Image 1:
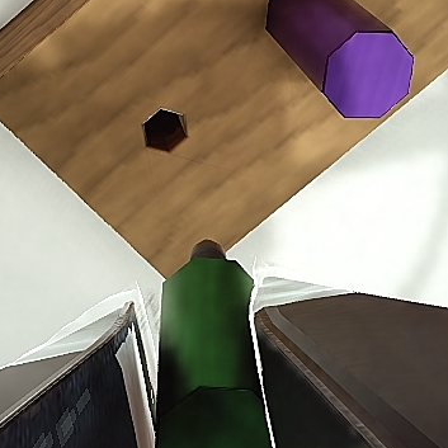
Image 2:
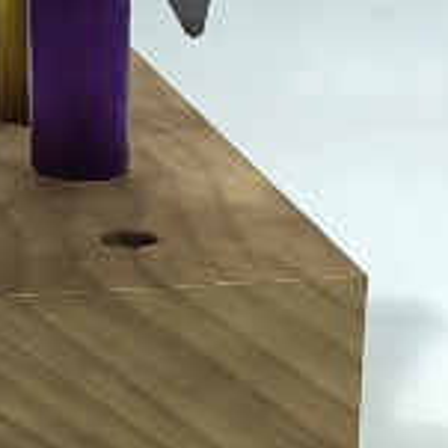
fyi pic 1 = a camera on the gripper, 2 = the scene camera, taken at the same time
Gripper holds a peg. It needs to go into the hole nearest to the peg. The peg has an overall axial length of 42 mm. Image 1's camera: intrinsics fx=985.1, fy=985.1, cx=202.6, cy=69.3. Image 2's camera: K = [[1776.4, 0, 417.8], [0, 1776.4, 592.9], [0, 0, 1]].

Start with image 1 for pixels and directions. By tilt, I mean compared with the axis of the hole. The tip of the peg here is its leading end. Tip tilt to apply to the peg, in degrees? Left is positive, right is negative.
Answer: +6°

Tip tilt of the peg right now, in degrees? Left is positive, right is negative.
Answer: -6°

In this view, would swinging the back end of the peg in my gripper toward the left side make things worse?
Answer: Yes

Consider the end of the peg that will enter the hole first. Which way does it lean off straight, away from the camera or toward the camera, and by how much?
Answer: Away from the camera, 8°

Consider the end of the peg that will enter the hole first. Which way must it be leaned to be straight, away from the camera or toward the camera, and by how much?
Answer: Toward the camera, 8°

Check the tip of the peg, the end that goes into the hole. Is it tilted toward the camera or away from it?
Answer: Away from it

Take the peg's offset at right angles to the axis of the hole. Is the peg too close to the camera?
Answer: No.

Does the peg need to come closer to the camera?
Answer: Yes.

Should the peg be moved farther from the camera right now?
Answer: No
